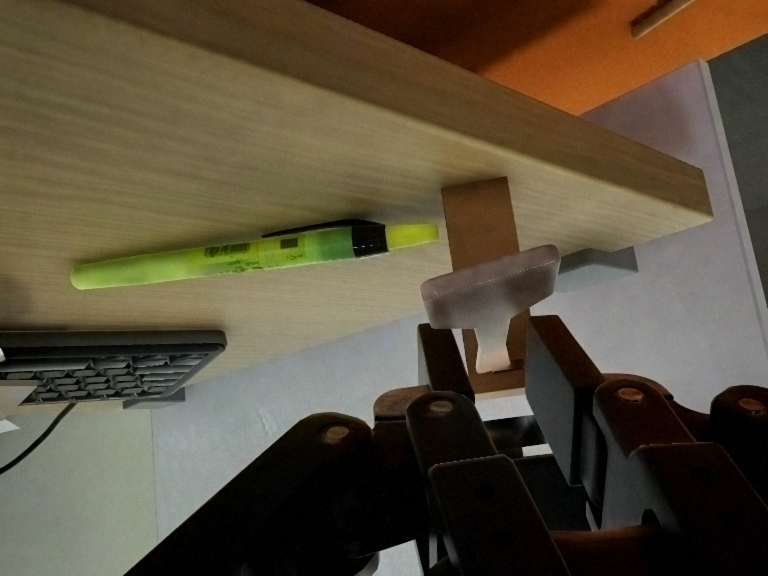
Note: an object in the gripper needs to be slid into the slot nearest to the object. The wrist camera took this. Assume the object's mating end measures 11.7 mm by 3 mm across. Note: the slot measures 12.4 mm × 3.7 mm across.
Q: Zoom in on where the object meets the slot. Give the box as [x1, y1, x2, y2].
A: [450, 320, 550, 420]
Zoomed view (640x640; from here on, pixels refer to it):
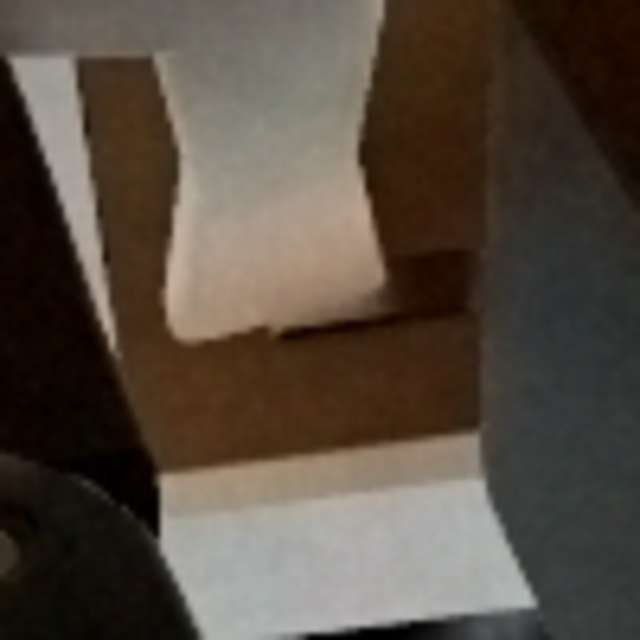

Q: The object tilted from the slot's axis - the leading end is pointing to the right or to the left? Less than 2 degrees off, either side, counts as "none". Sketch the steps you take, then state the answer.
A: Leading end at (274, 294)
50 mm back along its center line: (269, 182)
If it were straight, that would be at (242, 179)
The difference has a component of 26.4 px to the right
At about 23.12 px/mm, that's 26.4 / 23.12 = 1.1 mm
Its back end leans asin(1.1 / 50) = 1° that way, so its leading end points to the left
Answer: none

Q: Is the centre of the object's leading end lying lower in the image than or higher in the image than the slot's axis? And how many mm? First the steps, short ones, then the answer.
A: Leading end at (274, 294), slot at (371, 294)
Gap along the axis ≈ 8.6 mm
Pushed straight in, it lands at (278, 309)
Its miss has a component of 13.4 px toward the bottom of the picture
Scale that way ≈ 17.98 px/mm
Offset = 13.4 / 17.98 = 0.7 mm
Answer: Lower, 0.7 mm

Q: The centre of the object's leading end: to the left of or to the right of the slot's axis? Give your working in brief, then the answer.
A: Leading end at (274, 294), slot at (371, 294)
Gap along the axis ≈ 8.6 mm
Pushed straight in, it lands at (278, 309)
Its miss has a component of 93.4 px to the left
Scale that way ≈ 18.17 px/mm
Offset = 93.4 / 18.17 = 5.1 mm
Answer: Left

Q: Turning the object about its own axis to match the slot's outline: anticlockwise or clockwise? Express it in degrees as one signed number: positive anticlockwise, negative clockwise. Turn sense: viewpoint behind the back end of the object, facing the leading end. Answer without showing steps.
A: -8

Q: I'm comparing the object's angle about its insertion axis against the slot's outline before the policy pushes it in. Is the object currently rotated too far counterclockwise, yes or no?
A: Yes.

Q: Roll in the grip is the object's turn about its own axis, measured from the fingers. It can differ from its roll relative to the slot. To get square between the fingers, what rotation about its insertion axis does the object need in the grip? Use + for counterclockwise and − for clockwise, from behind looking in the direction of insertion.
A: -11°

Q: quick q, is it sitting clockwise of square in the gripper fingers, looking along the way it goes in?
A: no
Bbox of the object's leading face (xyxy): [175, 244, 374, 343]
